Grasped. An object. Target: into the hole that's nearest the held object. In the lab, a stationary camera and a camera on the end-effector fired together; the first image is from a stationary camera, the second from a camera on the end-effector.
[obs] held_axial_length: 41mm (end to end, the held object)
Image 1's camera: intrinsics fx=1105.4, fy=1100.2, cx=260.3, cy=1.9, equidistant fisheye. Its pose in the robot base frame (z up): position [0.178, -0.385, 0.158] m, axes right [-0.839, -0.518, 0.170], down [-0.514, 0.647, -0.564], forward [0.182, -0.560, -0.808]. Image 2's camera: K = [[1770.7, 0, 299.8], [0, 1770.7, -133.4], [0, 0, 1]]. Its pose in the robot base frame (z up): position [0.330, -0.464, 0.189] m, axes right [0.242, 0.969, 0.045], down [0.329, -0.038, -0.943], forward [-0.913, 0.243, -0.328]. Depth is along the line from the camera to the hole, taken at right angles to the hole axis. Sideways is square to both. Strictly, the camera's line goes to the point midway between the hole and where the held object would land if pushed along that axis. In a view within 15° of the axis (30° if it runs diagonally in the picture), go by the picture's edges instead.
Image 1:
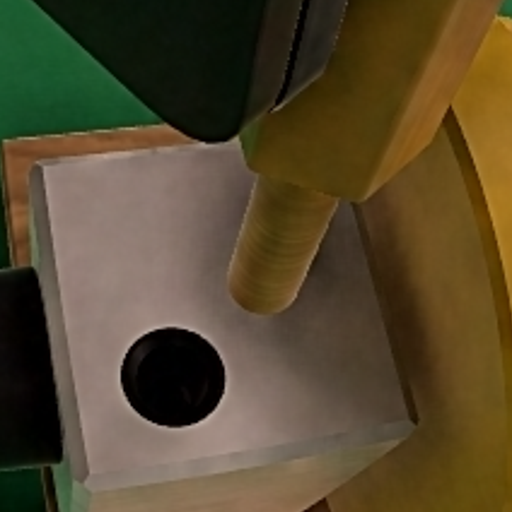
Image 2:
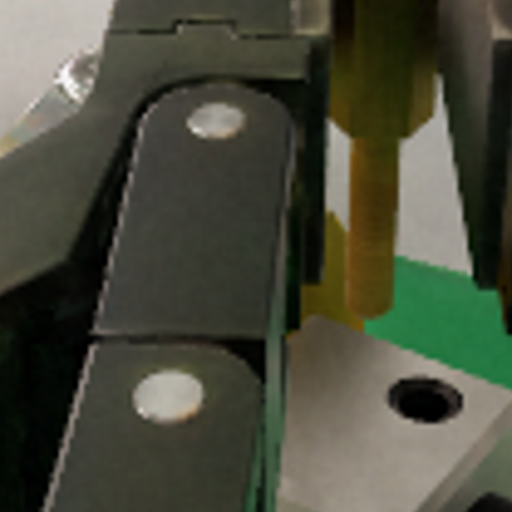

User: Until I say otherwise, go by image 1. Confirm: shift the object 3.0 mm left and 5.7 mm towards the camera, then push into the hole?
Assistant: No. Tilt the object's top 3° right and 3° towards the camera, pivoting on its bottom. Then make that move, and guide it straight in.
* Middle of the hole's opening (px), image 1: (173, 377)
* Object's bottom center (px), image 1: (261, 285)
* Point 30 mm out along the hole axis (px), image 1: (231, 226)
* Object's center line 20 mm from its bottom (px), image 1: (315, 140)
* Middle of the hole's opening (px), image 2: (424, 399)
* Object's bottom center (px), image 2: (368, 309)
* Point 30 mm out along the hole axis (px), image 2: (445, 142)
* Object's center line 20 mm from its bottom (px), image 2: (376, 140)
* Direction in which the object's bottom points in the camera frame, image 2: [-0.02, 0.92, 0.38]
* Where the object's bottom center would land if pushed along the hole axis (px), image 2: (362, 393)
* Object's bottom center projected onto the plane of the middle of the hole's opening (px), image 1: (238, 329)
